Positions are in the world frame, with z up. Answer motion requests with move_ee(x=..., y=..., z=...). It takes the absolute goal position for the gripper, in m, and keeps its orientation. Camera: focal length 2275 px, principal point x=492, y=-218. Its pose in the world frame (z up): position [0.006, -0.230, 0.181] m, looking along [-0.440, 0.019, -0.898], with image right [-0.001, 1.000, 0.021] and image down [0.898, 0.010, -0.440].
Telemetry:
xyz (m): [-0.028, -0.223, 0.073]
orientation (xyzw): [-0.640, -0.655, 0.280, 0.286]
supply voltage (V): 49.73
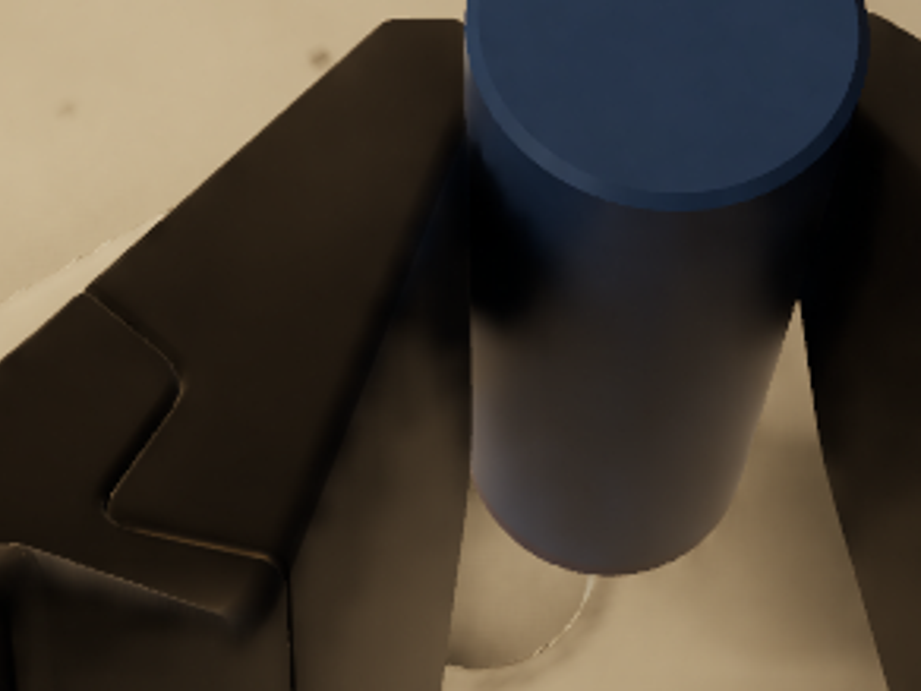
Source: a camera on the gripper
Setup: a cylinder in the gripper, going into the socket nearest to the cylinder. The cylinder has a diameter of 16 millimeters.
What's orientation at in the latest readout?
[-0.640, -0.655, 0.280, 0.286]
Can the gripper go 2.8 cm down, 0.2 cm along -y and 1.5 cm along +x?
move_ee(x=-0.013, y=-0.225, z=0.045)
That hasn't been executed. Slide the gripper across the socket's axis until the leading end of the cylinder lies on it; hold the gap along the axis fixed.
move_ee(x=-0.026, y=-0.230, z=0.073)
